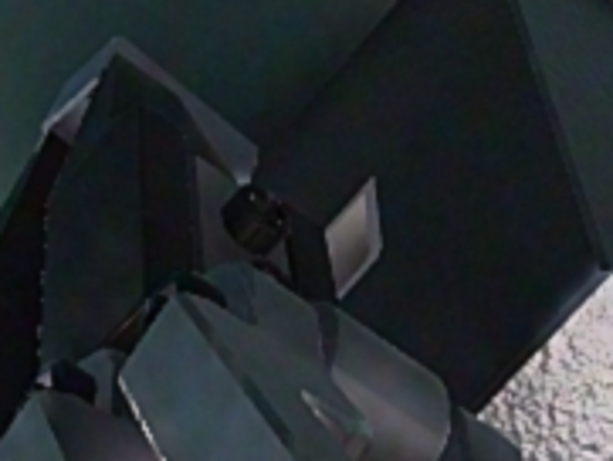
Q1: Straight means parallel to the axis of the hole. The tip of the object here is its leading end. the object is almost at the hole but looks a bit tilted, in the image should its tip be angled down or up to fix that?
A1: its tip should be angled up.

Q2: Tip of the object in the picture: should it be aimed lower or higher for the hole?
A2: higher

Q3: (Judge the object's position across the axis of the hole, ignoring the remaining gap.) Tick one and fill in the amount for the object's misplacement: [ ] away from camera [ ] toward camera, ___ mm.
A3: Toward camera, 1.7 mm

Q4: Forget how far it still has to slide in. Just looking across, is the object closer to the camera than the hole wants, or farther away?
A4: closer

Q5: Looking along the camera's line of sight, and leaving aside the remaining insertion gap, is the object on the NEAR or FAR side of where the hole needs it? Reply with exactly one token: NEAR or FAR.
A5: NEAR
